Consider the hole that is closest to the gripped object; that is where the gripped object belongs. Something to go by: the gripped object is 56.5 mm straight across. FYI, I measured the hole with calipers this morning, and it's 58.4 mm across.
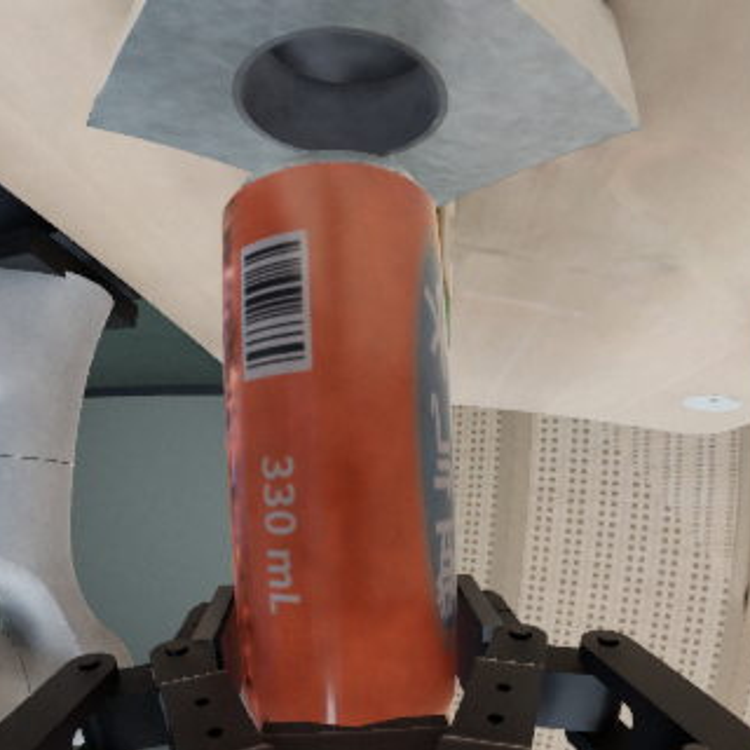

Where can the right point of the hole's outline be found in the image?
(437, 114)
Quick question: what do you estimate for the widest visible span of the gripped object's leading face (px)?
182 px
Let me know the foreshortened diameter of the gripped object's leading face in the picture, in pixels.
83 px
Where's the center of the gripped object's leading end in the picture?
(327, 195)
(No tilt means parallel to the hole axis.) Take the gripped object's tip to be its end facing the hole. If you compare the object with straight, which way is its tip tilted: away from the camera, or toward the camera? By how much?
Toward the camera, 3.7 degrees
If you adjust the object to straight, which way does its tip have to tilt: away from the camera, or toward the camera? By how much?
Away from the camera, 3.7 degrees
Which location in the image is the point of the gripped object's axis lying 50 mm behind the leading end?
(336, 367)
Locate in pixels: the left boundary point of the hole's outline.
(240, 96)
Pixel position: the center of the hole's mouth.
(339, 101)
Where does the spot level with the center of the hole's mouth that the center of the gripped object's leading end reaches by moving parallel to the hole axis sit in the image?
(337, 102)
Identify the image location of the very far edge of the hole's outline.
(333, 155)
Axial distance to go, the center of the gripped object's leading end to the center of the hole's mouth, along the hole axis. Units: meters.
0.036 m
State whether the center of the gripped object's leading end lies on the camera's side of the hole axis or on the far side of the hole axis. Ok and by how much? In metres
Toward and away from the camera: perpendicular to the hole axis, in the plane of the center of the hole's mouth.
Far side, 0.001 m
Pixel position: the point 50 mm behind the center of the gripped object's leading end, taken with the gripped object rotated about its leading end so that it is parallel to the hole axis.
(311, 363)
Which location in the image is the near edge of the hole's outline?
(347, 33)
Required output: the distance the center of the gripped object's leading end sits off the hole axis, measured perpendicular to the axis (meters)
0.001 m
